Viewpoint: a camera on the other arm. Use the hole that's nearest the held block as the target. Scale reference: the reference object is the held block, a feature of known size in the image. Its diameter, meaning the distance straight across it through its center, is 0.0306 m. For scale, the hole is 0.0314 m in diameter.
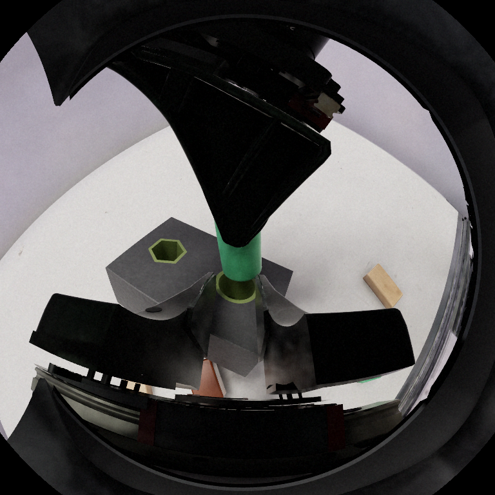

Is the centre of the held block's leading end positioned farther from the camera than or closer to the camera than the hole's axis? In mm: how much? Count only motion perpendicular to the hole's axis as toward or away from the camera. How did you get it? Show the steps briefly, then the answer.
Leading end at (242, 268), hole at (236, 284)
Gap along the axis ≈ 18.8 mm
Pushed straight in, it lands at (237, 283)
Its miss has a component of 1.4 px farther from the camera
Scale that way ≈ 0.89 px/mm
Offset = 1.4 / 0.89 = 1.6 mm
Answer: 1.6 mm farther
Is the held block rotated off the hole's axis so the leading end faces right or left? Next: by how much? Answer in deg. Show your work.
Leading end at (242, 268)
20 mm back along its center line: (240, 248)
If it were straight, that would be at (248, 249)
The difference has a component of 7.8 px left
At about 1.39 px/mm, that's 7.8 / 1.39 = 5.6 mm
Its rear end leans asin(5.6 / 20) = 16° that way, so its leading end points right
Answer: 16° right
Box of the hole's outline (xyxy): [218, 271, 255, 300]
